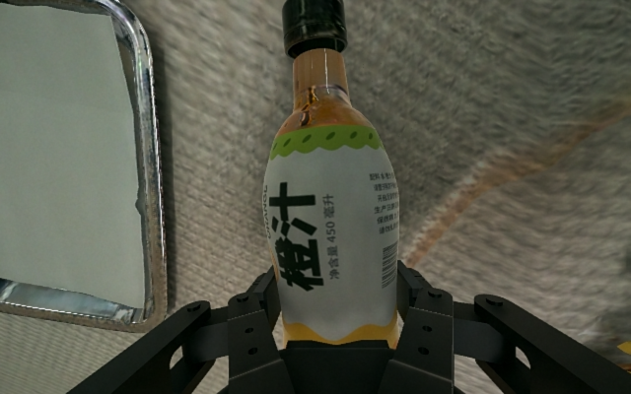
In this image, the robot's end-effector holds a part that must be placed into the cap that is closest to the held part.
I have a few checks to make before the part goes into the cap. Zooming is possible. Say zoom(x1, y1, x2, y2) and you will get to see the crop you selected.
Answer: zoom(170, 0, 420, 250)
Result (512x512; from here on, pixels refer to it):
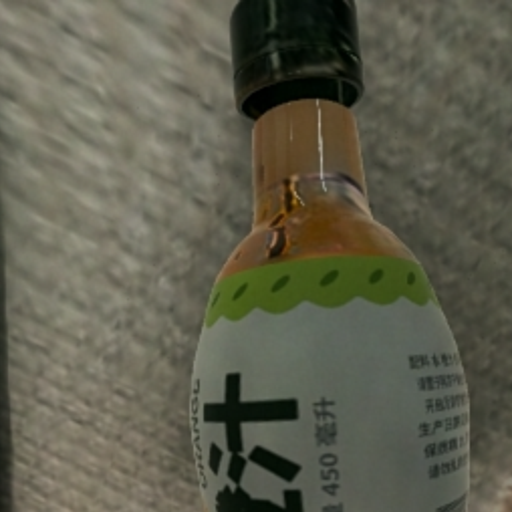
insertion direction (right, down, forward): [-0.10, -0.96, -0.26]
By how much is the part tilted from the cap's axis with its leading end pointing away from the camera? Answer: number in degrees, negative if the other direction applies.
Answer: 11.6
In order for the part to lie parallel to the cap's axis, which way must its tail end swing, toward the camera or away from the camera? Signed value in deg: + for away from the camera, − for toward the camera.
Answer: 11.6
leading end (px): (304, 130)
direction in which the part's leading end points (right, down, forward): [-0.09, -0.99, -0.06]
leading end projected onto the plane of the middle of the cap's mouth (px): (301, 105)
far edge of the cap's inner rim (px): (301, 122)
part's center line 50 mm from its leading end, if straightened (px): (321, 329)
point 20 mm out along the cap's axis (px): (307, 191)
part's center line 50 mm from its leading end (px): (320, 330)
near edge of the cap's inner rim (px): (297, 78)
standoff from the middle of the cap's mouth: 5.6 mm
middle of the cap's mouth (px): (299, 103)
